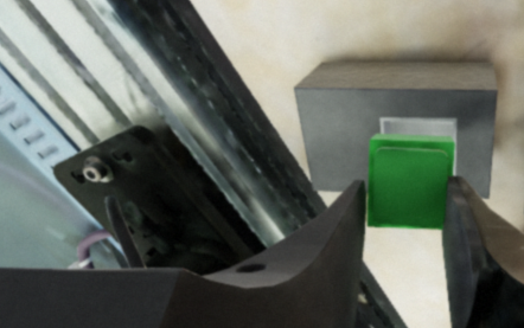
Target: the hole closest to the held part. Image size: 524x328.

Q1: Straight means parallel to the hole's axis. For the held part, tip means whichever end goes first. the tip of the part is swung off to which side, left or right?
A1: left
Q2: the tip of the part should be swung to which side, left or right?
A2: right
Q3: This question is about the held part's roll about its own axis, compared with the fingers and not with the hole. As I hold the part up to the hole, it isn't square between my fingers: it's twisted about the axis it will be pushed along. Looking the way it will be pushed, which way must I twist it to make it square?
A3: Counterclockwise
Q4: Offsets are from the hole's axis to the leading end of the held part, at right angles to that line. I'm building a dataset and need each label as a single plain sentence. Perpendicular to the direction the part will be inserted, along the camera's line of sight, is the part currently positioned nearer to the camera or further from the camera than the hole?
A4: It is positioned nearer to the camera.
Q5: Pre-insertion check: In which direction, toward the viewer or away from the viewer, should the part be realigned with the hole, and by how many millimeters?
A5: Away from the viewer, 3.8 mm
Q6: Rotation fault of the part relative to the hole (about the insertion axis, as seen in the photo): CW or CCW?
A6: CW
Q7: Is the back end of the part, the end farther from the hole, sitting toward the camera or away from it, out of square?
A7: Toward the camera
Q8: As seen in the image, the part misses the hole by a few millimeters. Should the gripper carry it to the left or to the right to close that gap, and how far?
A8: To the right, 1.0 mm
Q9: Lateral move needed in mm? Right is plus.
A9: 1.0 mm
